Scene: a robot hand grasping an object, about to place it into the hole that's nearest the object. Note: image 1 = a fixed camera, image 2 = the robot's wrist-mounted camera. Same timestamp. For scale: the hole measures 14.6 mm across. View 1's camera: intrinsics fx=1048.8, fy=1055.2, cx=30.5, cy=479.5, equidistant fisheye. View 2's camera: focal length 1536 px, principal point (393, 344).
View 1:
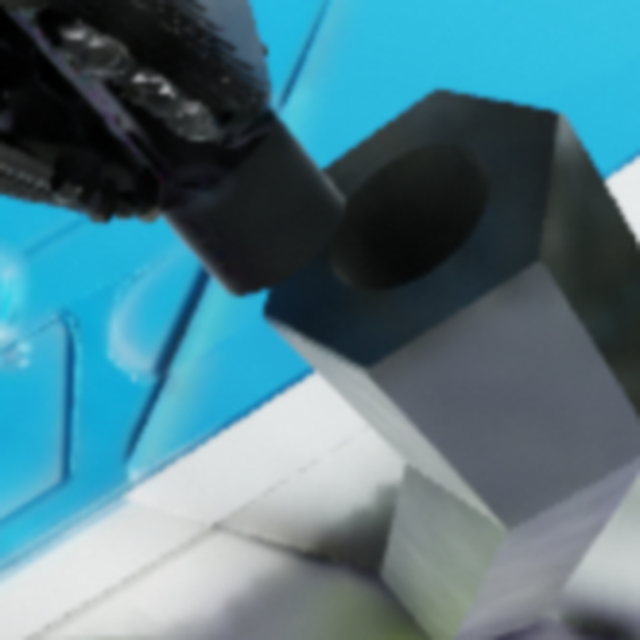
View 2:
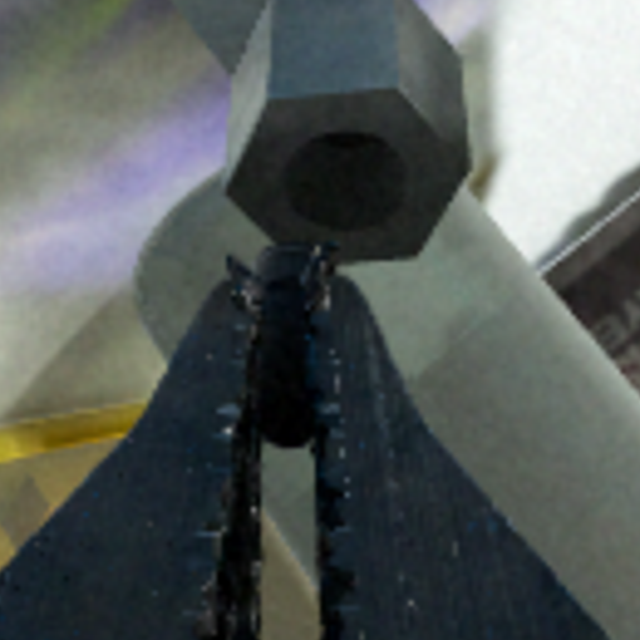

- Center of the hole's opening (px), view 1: (406, 214)
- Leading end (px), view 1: (283, 243)
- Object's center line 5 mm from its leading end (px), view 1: (240, 190)
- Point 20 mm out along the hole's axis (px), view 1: (248, 30)
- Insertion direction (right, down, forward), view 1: [0.71, 0.49, 0.51]
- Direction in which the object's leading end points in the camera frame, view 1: [0.68, 0.62, 0.39]
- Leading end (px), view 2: (292, 280)
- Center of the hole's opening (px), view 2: (346, 182)
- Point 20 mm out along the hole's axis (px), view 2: (346, 296)
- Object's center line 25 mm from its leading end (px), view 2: (287, 406)
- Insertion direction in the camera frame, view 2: [-0.02, -0.69, 0.73]
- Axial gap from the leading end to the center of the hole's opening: 9 mm
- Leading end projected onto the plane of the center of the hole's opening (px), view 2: (294, 232)
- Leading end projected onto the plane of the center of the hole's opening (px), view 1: (352, 316)

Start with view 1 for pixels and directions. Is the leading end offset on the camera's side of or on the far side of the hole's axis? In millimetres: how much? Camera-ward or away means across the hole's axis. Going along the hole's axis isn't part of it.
Camera's side, 5 mm

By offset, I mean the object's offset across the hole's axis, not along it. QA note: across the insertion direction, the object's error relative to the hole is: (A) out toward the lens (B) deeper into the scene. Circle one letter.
A

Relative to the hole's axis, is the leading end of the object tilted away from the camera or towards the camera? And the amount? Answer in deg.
Towards, 10°

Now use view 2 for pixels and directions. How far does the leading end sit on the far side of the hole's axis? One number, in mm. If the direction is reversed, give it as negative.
8
